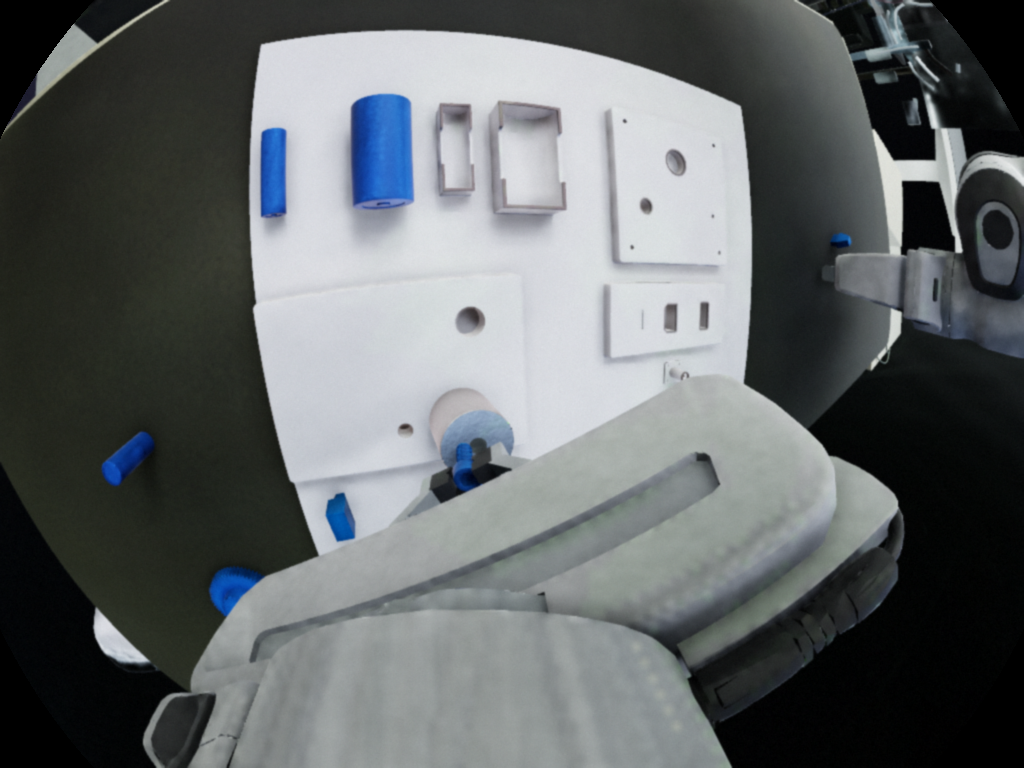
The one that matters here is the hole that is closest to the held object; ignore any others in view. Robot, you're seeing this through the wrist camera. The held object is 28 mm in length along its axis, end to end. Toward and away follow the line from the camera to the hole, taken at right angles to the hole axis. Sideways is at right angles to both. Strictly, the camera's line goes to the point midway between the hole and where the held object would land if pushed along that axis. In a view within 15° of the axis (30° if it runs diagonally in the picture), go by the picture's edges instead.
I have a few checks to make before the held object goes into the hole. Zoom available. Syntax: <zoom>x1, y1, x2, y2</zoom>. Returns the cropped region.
<zoom>390, 400, 490, 500</zoom>
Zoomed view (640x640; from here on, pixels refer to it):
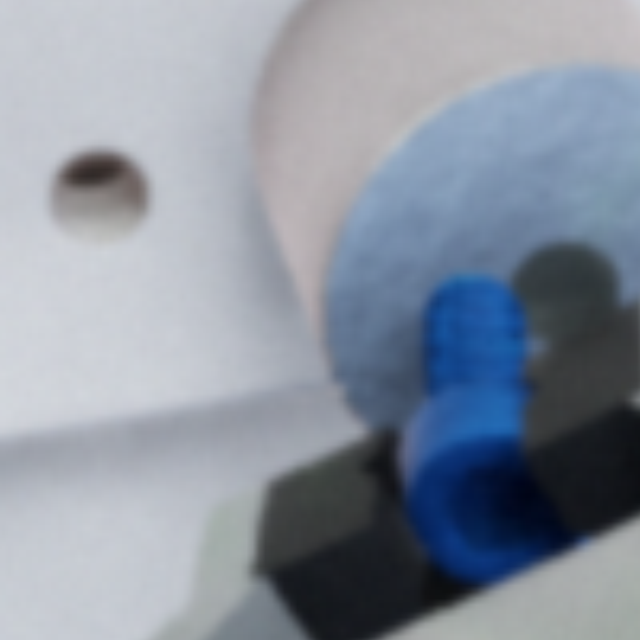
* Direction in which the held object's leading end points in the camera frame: [-0.17, -0.32, 0.93]
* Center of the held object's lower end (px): (473, 318)
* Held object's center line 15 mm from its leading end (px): (485, 416)
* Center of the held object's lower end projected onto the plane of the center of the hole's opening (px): (470, 312)
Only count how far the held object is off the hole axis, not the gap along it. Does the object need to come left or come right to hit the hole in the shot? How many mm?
Right, 7.1 mm
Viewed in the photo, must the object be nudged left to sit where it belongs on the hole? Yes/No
No
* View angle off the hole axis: 29°
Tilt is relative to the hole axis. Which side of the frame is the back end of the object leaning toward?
Left
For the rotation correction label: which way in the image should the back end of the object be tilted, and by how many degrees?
Right, 10°
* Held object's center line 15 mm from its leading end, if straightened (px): (520, 404)
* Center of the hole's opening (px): (564, 293)
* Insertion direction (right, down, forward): [-0.33, -0.26, 0.91]
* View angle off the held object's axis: 29°
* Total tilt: 10°
